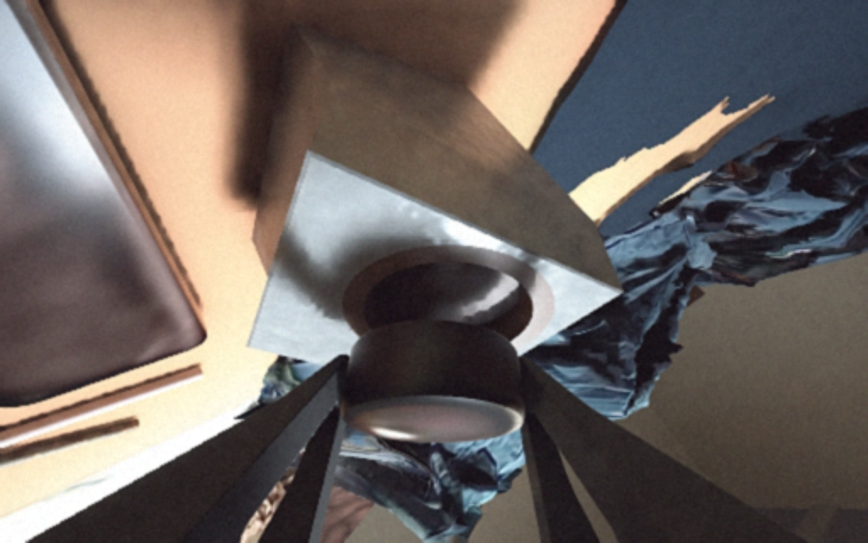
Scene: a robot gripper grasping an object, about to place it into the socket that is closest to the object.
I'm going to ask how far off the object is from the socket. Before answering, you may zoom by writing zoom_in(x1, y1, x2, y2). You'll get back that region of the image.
zoom_in(210, 130, 550, 470)
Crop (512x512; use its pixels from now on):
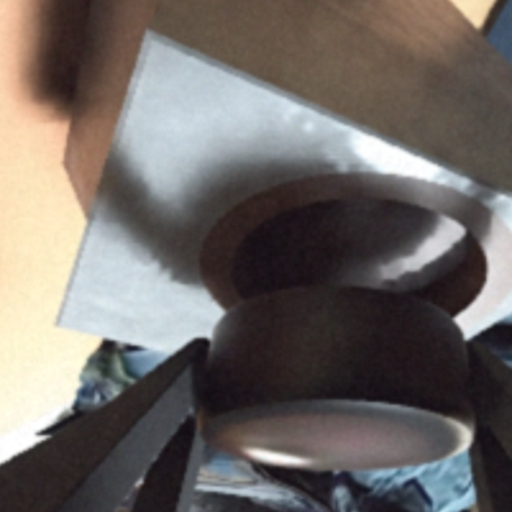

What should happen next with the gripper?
Swing the object's back end 3° toward the camera, pivoting on its leading end. Shift the object 4 mm right and 9 mm toward the camera. Then slide it straight in.
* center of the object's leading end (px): x=338, y=344
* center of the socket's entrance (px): x=358, y=282
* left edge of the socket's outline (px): x=232, y=281
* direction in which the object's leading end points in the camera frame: [0.02, -0.80, 0.60]
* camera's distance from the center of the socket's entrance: 11.6 cm

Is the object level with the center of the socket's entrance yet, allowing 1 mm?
no
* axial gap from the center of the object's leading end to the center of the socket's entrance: 10 mm
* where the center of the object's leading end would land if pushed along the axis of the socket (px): x=338, y=303
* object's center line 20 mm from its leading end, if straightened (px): x=336, y=440
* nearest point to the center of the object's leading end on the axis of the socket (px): x=358, y=324
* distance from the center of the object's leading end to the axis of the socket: 10 mm
